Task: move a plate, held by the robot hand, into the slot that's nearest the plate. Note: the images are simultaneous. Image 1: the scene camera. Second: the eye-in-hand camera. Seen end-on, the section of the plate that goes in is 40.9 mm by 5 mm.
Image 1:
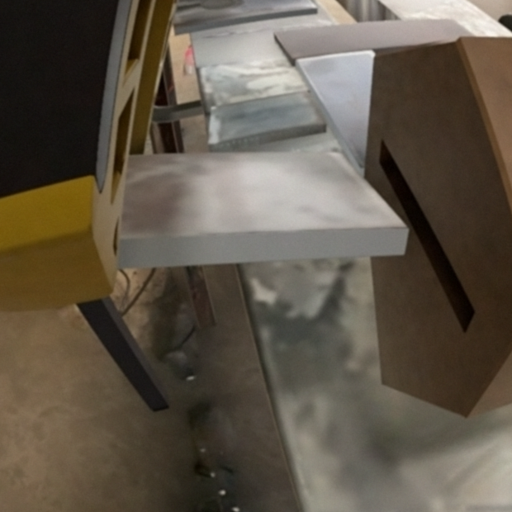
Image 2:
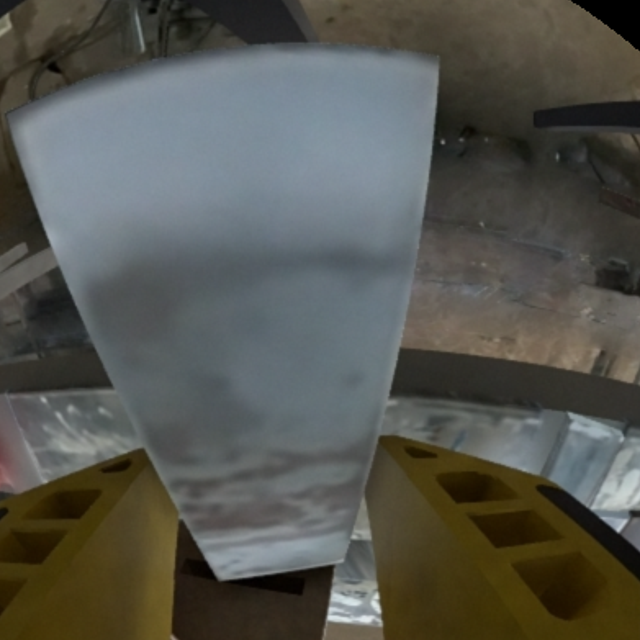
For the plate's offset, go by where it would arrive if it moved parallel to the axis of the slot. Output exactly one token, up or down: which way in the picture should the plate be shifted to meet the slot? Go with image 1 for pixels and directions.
down
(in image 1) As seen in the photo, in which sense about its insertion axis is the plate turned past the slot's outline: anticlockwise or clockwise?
anticlockwise
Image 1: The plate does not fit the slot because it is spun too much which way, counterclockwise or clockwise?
counterclockwise
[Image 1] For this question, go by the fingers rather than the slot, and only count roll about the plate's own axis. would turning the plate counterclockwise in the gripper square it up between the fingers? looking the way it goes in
no
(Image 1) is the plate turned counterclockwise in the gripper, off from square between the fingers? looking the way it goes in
yes
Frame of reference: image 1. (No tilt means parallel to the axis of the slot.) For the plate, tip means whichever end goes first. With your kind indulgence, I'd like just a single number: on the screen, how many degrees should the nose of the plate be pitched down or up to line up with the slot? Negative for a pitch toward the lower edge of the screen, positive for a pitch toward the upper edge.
+8°
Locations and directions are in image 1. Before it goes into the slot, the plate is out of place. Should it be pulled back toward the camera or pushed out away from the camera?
Pulled back
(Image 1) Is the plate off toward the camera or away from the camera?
away from the camera
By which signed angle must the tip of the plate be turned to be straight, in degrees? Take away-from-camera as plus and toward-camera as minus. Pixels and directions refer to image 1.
-5°
